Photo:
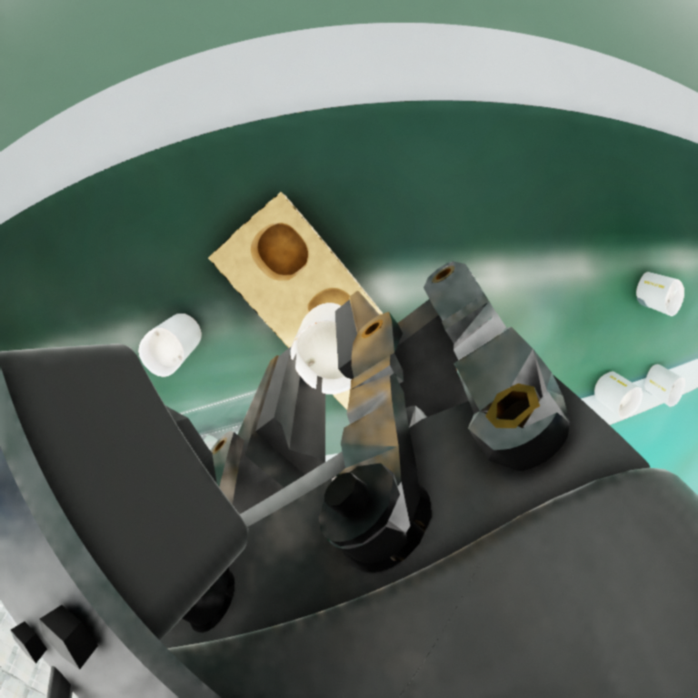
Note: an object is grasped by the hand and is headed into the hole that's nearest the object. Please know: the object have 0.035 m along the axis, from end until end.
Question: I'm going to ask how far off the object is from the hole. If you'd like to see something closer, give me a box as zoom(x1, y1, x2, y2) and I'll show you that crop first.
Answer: zoom(270, 250, 400, 380)
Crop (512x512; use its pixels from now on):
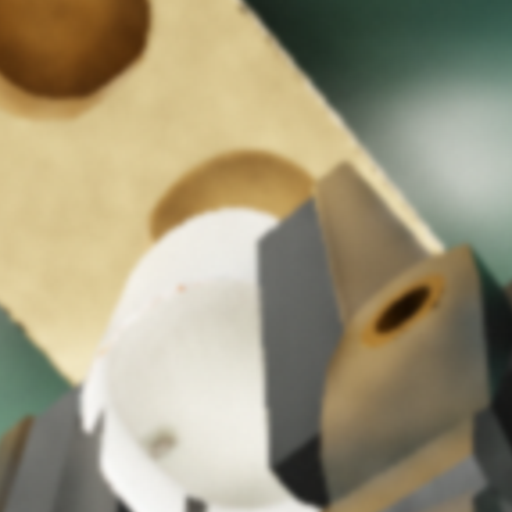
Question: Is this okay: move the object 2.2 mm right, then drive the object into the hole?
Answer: No. Tilt the object's tail end 3° right, pivoting on its leading end. Then make that move, and slide it straight in.
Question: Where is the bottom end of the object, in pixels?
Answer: [244, 329]
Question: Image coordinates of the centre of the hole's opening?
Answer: [254, 260]
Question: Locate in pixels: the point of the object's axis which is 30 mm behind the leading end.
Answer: [239, 412]
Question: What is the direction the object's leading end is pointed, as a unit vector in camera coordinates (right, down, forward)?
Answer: [-0.03, -0.32, 0.95]
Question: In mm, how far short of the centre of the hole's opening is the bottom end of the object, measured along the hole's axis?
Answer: Hard to tell when looking along the axis: probably 23 to 44 mm. A side view would help.
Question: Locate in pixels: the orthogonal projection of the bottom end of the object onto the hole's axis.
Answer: [262, 324]
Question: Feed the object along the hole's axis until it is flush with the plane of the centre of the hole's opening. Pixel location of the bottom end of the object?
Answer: [238, 264]
